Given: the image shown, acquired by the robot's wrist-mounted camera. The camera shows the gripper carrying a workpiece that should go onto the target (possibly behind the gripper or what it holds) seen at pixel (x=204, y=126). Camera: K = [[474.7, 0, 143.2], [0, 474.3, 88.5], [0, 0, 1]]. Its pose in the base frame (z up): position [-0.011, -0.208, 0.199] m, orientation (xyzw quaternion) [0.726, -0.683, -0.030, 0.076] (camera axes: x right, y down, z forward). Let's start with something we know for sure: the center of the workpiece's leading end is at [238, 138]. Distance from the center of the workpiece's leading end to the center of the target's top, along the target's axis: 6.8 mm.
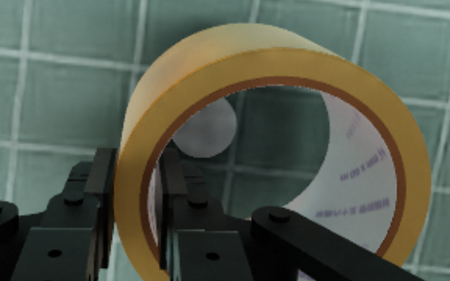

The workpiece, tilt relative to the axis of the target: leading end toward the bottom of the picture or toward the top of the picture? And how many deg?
up, 7 degrees

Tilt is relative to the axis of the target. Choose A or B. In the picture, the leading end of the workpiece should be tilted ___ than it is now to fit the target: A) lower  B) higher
A

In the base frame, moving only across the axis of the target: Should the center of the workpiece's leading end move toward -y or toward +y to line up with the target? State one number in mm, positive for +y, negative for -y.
13.1

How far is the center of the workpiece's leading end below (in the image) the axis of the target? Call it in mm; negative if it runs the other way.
3.6

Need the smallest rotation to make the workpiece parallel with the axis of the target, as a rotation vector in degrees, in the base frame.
[4, 7, 0]

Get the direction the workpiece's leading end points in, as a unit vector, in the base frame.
[0.12, -0.07, -0.99]

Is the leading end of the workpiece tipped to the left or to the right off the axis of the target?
right

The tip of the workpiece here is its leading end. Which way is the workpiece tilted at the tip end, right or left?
Right

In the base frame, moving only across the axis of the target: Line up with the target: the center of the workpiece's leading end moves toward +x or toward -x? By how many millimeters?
+x, 2.8 mm
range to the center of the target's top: 20.1 cm
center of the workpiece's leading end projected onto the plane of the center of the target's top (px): [234, 134]
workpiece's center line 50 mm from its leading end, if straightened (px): [281, 179]
